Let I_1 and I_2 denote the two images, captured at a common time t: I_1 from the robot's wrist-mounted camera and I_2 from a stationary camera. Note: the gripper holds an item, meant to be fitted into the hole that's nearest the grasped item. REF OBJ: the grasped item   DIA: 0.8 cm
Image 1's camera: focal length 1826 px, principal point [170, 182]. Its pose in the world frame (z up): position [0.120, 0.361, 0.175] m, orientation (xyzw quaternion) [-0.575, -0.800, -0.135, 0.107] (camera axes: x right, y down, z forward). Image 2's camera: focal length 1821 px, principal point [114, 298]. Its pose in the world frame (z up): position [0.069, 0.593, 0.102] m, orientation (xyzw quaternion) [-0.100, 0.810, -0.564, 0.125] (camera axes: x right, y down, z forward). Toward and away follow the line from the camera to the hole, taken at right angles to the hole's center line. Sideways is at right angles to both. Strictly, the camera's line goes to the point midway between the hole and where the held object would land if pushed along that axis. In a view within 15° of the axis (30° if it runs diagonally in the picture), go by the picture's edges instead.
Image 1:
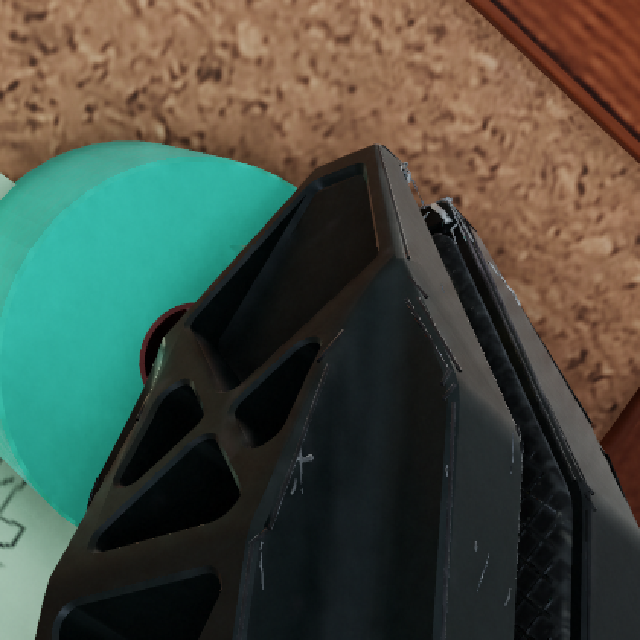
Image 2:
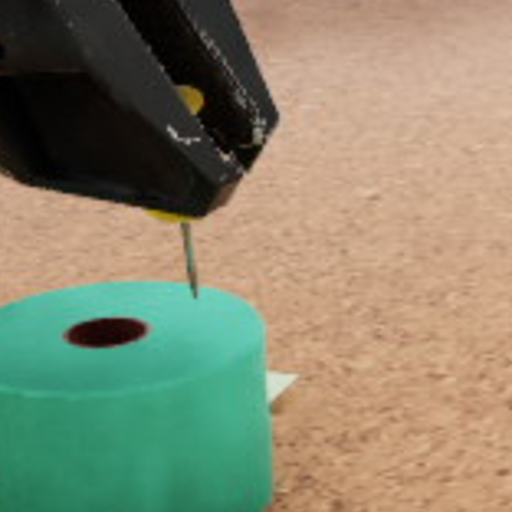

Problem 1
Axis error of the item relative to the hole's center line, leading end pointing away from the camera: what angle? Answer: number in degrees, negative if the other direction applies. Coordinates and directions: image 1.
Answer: -10
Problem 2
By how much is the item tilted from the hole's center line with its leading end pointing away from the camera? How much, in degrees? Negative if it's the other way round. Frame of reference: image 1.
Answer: -10
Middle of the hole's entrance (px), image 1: [193, 358]
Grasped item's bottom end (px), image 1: [229, 246]
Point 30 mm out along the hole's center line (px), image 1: [342, 439]
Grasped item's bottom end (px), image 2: [195, 299]
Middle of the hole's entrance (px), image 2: [106, 332]
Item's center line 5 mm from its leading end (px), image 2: [190, 258]
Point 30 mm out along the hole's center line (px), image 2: [79, 59]
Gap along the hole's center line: 0.0034 m
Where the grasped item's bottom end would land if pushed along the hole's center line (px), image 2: [198, 329]
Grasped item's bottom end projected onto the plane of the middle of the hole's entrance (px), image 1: [214, 240]
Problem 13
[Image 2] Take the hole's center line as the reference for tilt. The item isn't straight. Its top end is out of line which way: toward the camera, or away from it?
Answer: toward
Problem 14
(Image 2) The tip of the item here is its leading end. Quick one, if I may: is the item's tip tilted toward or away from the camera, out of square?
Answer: Away
